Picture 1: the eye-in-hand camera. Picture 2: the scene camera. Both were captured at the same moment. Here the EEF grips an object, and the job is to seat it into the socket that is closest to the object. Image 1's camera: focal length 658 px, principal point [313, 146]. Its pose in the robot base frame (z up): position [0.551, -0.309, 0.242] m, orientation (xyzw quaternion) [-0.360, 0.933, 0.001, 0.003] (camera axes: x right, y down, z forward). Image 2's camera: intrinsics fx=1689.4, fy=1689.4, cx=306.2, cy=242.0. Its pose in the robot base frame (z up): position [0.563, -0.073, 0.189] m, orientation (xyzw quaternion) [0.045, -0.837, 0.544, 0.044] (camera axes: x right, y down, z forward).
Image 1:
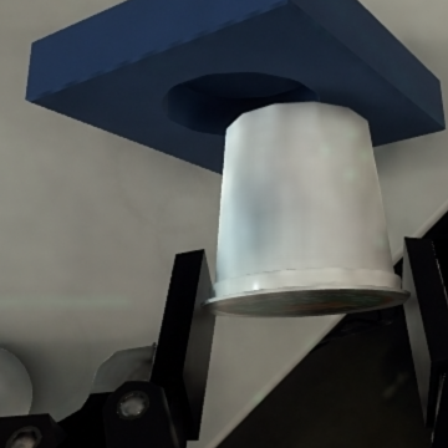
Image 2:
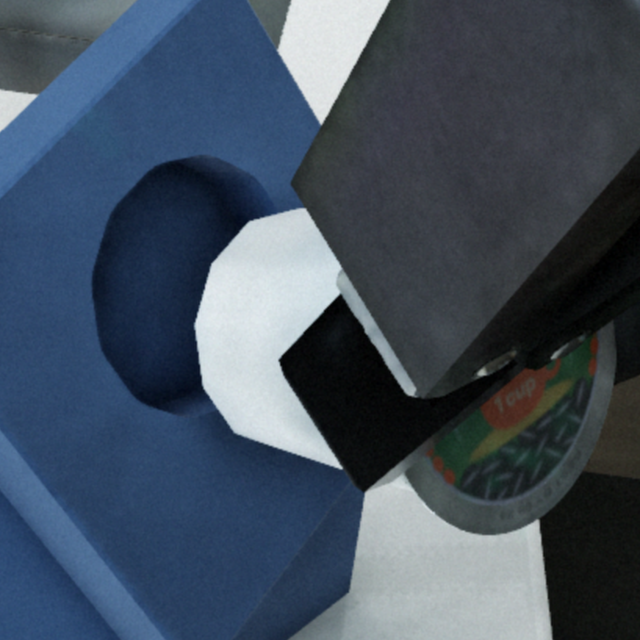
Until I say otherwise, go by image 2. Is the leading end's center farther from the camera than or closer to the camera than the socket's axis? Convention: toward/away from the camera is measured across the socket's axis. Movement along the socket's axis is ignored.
Farther
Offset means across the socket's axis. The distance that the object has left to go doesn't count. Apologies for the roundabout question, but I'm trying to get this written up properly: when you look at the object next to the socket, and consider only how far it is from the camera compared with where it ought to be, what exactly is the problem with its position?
It's too far from the camera
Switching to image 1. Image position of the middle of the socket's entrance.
[242, 107]
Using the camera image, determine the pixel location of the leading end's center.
[297, 129]
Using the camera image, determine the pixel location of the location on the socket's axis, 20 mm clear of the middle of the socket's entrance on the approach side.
[242, 184]
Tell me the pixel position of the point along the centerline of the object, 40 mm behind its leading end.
[305, 282]
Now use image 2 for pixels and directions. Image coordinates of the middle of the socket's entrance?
[198, 286]
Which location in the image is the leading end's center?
[282, 328]
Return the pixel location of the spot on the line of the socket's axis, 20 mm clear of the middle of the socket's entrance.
[287, 293]
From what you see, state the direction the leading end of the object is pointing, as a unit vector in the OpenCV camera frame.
[-0.69, -0.03, 0.72]
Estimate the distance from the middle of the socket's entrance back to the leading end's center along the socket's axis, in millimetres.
2.6 mm
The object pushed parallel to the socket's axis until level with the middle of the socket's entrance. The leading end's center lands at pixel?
[271, 327]
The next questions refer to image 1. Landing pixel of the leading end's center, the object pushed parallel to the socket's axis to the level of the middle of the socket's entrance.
[297, 119]
